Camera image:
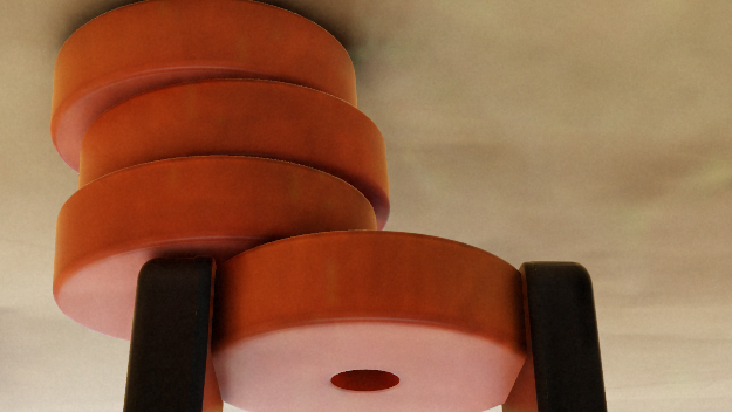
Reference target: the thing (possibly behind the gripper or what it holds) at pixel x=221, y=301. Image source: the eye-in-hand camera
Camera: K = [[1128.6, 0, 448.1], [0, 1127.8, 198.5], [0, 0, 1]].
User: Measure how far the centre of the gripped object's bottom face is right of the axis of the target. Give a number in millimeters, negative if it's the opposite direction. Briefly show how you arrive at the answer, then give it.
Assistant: Leading end at (368, 295), target at (221, 301)
Gap along the axis ≈ 1.8 mm
Pushed straight on, it lands at (367, 280)
Its miss has a component of 147.1 px right
Scale that way ≈ 8.82 px/mm
Offset = 147.1 / 8.82 = 16.7 mm
Answer: 16.7
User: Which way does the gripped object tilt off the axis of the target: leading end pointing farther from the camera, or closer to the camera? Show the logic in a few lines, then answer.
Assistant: Leading end at (368, 295)
10 mm back along its center line: (367, 380)
If it were straight, that would be at (373, 381)
The difference has a component of 1.1 px closer to the camera
At about 2.58 px/mm, that's 1.1 / 2.58 = 0.4 mm
Its back end leans asin(0.4 / 10) = 2° that way, so its leading end points farther from the camera
Answer: Farther
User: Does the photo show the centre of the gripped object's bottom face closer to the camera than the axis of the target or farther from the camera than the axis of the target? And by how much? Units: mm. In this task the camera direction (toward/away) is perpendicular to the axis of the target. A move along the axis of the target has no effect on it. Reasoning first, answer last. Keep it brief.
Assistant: Leading end at (368, 295), target at (221, 301)
Gap along the axis ≈ 1.8 mm
Pushed straight on, it lands at (367, 280)
Its miss has a component of 14.1 px closer to the camera
Scale that way ≈ 3.05 px/mm
Offset = 14.1 / 3.05 = 4.6 mm
Answer: Closer, 4.6 mm
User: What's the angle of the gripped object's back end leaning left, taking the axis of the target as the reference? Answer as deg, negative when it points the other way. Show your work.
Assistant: Leading end at (368, 295)
10 mm back along its center line: (367, 380)
If it were straight, that would be at (373, 381)
The difference has a component of 6.4 px left
At about 9.17 px/mm, that's 6.4 / 9.17 = 0.7 mm
Its back end leans asin(0.7 / 10) = 4° that way, so its leading end points right
Answer: 4
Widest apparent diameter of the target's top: 330 px
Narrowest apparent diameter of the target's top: 111 px
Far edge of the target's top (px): (231, 350)
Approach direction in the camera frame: [-0.09, -0.91, 0.41]
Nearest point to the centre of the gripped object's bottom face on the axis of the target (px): (221, 316)
